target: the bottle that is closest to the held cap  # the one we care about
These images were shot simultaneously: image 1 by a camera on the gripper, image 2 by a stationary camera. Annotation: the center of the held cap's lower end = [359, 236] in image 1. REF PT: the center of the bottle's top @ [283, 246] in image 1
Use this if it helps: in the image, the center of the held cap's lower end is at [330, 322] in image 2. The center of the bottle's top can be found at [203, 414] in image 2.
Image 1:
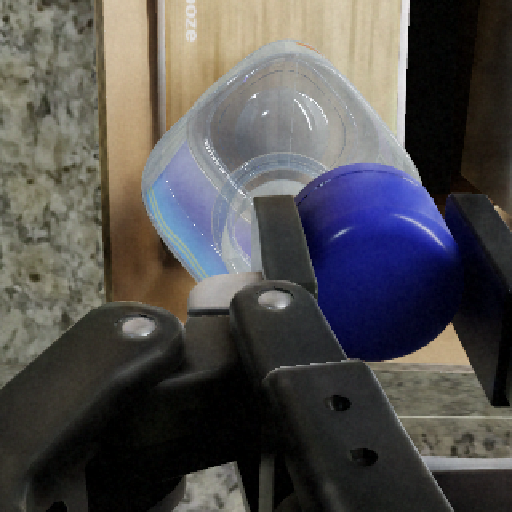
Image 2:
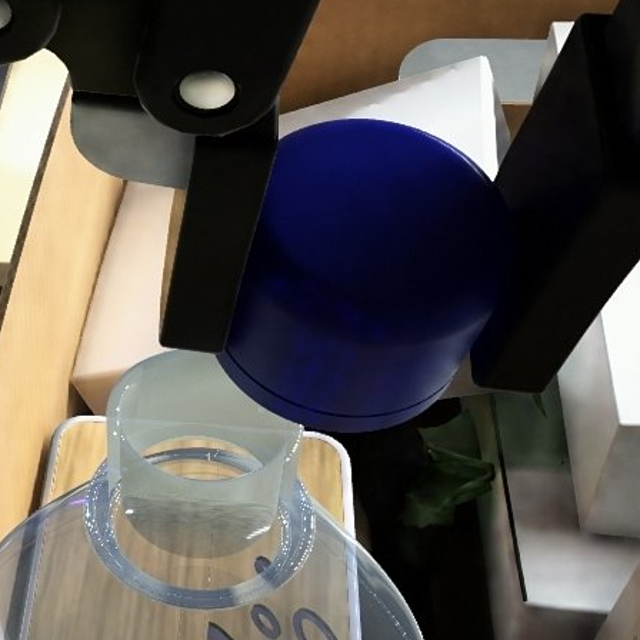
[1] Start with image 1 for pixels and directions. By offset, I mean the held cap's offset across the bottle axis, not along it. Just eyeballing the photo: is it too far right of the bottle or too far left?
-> It's too far right.
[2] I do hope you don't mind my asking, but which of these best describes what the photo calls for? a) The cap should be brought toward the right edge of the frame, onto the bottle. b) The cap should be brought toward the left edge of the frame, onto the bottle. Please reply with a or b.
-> b
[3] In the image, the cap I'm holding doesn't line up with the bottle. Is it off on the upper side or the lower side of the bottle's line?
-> upper
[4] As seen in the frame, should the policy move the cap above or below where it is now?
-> Below
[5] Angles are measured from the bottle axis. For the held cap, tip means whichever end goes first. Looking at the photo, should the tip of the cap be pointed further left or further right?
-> It should be pointed further right.
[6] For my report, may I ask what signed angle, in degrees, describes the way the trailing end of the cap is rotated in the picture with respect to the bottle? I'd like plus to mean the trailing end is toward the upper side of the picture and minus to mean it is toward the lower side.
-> -12.9°
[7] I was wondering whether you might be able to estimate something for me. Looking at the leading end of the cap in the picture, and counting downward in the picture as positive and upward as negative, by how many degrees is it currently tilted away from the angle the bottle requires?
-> -12.9°
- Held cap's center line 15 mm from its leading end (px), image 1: [374, 274]
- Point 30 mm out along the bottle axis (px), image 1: [283, 289]
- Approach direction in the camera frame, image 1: [0.04, -0.20, 0.98]
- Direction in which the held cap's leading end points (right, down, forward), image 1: [-0.05, -0.41, 0.91]
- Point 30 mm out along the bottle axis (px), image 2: [215, 234]
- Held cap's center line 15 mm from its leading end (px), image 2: [360, 250]
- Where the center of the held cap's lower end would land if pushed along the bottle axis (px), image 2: [318, 392]
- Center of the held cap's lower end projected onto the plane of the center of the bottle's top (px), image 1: [354, 221]
